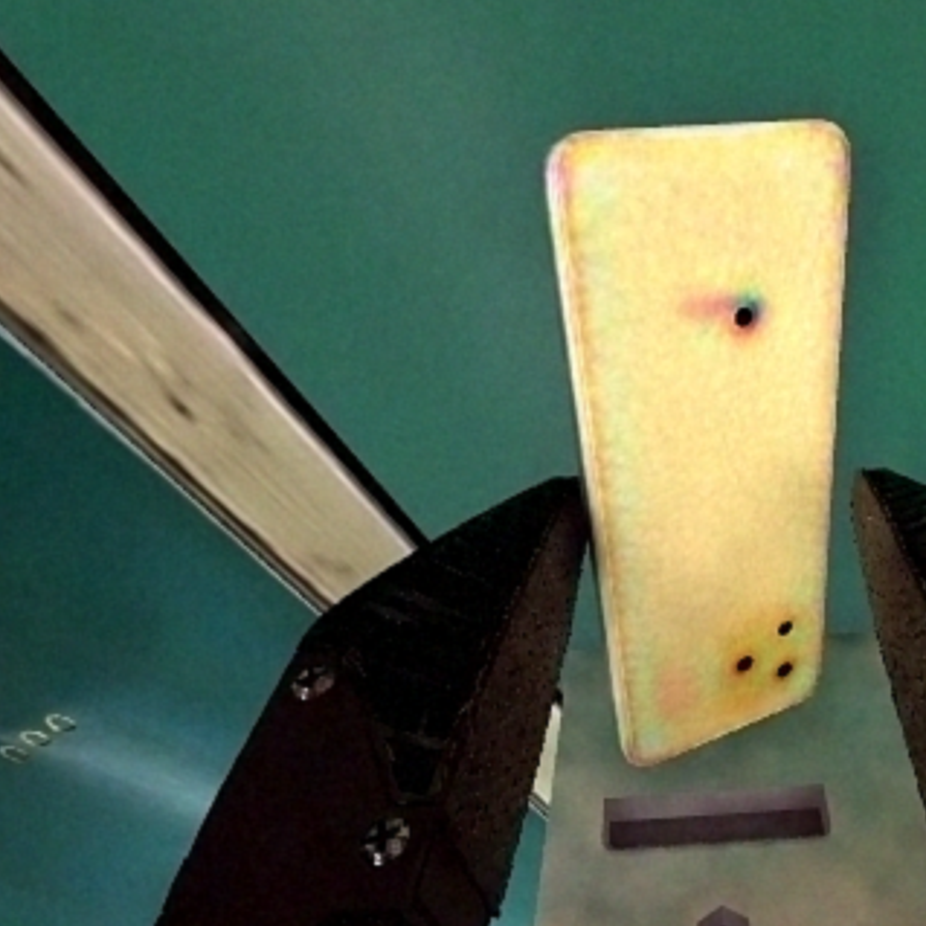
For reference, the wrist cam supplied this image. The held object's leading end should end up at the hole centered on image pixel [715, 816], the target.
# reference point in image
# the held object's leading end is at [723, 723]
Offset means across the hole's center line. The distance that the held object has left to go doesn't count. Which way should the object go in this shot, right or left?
It should go left.
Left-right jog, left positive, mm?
2.5 mm
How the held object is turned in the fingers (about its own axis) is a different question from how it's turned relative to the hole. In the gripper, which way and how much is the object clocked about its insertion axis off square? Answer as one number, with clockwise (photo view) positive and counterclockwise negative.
-28.0°
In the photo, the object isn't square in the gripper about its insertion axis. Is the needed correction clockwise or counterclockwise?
Clockwise
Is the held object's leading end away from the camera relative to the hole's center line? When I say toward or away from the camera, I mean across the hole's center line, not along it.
Yes
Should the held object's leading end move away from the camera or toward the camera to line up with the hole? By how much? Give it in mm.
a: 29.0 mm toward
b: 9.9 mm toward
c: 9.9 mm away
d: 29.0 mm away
b
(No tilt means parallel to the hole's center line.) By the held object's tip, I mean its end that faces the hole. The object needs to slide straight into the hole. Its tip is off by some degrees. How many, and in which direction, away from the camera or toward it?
9.2 degrees, toward the camera.
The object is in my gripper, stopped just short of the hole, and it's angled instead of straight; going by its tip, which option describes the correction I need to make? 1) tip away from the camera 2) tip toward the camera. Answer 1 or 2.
1
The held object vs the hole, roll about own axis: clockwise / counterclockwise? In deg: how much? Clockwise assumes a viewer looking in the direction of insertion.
24.0 deg counterclockwise
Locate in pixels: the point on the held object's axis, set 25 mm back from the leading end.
[721, 639]
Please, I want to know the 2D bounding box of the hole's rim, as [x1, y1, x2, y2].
[600, 784, 833, 851]
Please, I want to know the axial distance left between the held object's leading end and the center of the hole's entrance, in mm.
23.6
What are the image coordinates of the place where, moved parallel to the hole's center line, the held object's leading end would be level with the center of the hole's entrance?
[724, 777]
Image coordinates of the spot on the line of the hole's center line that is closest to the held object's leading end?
[713, 762]
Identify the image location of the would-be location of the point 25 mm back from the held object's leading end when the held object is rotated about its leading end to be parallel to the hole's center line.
[722, 653]
